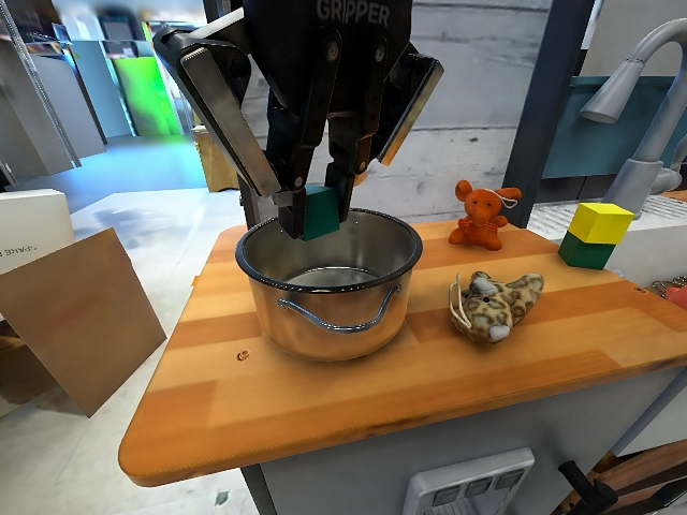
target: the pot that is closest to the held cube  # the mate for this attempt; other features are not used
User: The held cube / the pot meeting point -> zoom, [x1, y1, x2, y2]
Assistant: [220, 60, 570, 410]
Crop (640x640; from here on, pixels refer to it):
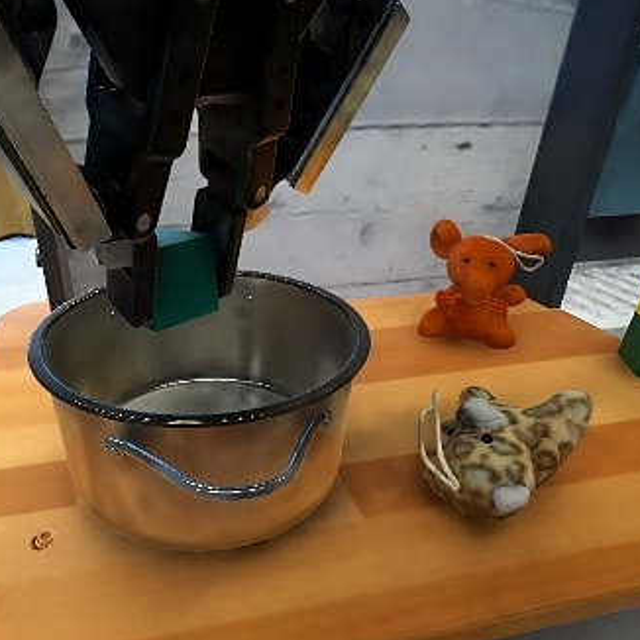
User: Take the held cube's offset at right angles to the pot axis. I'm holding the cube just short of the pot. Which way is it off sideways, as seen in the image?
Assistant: Left.
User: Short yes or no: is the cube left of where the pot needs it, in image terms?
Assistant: Yes
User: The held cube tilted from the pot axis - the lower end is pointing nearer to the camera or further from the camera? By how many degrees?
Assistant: Nearer, 5°
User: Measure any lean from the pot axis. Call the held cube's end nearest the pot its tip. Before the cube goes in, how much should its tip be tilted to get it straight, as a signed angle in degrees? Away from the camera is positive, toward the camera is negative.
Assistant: +5°
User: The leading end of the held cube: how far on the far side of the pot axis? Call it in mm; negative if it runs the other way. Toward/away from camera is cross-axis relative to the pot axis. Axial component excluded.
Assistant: 2.8
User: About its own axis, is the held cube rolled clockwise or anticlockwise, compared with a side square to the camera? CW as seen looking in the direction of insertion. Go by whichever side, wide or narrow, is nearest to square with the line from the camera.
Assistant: Anticlockwise
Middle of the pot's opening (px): (200, 323)
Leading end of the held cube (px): (167, 312)
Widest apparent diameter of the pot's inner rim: 316 px
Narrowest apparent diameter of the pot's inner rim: 141 px
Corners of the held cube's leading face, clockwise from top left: (116, 314), (177, 295), (219, 310), (155, 333)
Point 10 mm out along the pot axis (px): (199, 299)
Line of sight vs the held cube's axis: 71°
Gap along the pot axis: 4.1 mm
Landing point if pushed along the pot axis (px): (168, 322)
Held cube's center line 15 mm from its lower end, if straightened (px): (164, 276)
